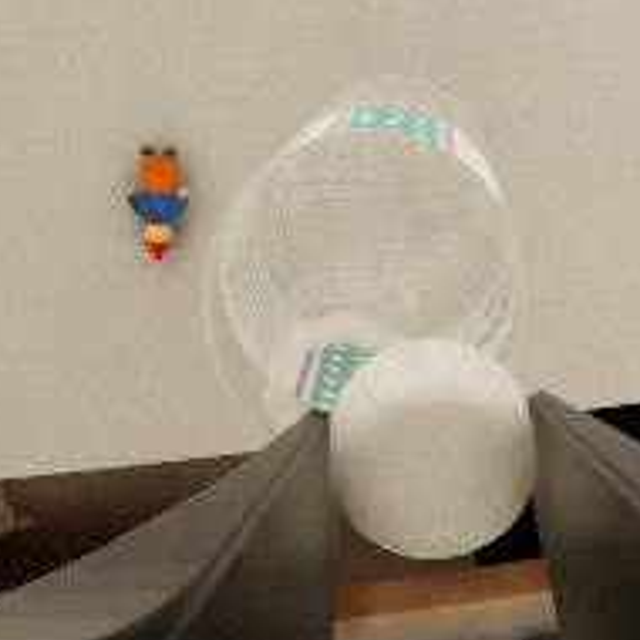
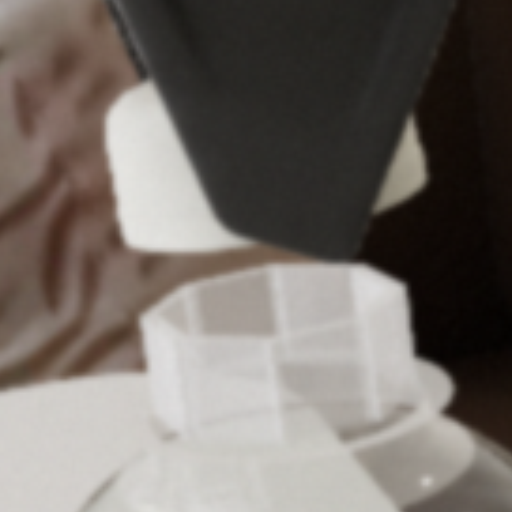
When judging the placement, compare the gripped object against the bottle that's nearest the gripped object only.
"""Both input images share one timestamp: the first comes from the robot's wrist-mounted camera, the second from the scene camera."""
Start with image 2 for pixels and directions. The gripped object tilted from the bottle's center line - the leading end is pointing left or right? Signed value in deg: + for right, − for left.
4.0
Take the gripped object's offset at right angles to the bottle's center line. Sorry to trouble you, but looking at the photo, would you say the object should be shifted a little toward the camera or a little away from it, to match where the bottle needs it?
toward
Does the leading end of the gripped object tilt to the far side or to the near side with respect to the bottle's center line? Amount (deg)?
2.4 degrees to the near side
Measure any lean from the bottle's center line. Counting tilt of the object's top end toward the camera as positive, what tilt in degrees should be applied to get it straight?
2.4°
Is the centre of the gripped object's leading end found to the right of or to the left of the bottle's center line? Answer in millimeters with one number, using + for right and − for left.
1
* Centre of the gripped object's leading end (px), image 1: (430, 434)
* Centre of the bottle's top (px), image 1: (341, 404)
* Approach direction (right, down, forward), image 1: [0.03, -0.41, 0.91]
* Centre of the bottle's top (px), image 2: (271, 301)
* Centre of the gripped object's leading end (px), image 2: (273, 205)
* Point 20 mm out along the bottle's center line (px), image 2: (241, 81)
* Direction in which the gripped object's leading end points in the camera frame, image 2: [0.22, 0.96, 0.19]
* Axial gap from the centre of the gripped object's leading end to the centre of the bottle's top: 5 mm
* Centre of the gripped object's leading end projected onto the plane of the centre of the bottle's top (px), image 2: (280, 258)
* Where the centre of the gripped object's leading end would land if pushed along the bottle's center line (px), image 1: (430, 417)
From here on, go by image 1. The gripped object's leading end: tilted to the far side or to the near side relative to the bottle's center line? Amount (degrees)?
4.2 degrees to the far side
